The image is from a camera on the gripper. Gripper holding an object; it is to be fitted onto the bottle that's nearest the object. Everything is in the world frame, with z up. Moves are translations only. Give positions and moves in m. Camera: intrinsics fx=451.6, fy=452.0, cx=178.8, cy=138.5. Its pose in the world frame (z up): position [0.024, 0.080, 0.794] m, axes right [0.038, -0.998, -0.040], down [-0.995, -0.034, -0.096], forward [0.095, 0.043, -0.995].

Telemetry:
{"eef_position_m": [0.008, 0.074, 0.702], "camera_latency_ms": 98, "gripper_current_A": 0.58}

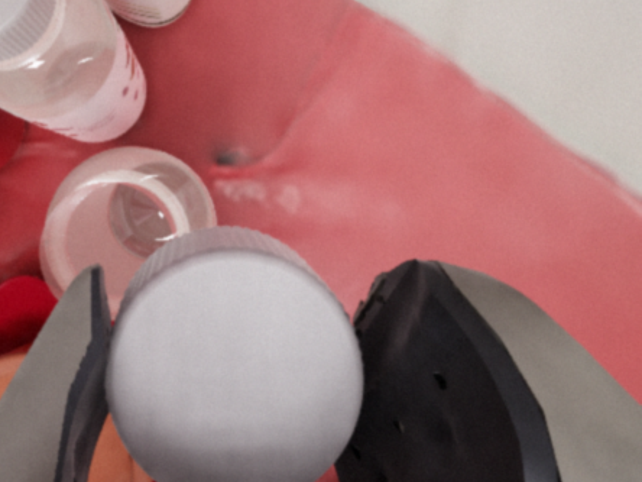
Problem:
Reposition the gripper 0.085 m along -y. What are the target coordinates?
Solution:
[0.008, -0.011, 0.702]
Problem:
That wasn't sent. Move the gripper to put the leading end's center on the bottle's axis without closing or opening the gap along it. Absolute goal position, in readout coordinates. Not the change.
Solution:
[0.018, 0.104, 0.702]
